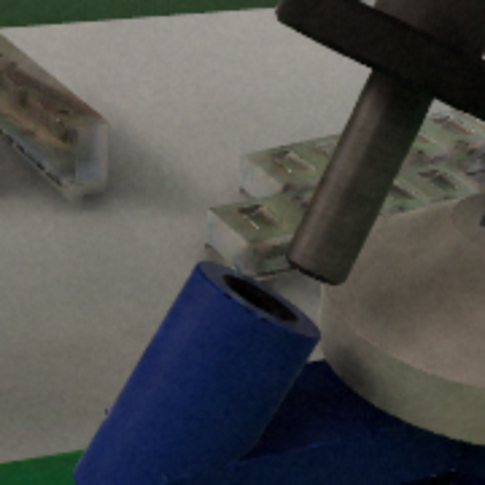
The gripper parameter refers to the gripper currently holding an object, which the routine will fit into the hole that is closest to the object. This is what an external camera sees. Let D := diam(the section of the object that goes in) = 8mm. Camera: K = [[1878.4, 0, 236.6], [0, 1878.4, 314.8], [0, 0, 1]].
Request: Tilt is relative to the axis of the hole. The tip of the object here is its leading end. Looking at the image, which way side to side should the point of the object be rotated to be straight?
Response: Left
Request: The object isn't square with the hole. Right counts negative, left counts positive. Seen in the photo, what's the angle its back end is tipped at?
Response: 5°
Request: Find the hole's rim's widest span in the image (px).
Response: 75 px
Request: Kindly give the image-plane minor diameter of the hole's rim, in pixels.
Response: 16 px
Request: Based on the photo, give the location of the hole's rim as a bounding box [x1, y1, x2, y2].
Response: [227, 279, 292, 319]
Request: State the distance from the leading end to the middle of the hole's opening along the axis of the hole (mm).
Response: 5.1 mm
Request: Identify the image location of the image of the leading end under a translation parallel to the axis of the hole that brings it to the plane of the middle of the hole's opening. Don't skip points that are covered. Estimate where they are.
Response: (290, 310)
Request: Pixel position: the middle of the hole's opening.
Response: (260, 299)
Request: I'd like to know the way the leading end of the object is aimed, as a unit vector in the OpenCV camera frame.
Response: [-0.42, 0.89, 0.18]
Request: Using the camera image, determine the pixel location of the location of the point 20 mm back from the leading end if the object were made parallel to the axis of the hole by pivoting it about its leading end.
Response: (397, 126)
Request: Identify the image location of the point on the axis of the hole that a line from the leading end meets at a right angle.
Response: (281, 262)
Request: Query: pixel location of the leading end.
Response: (312, 273)
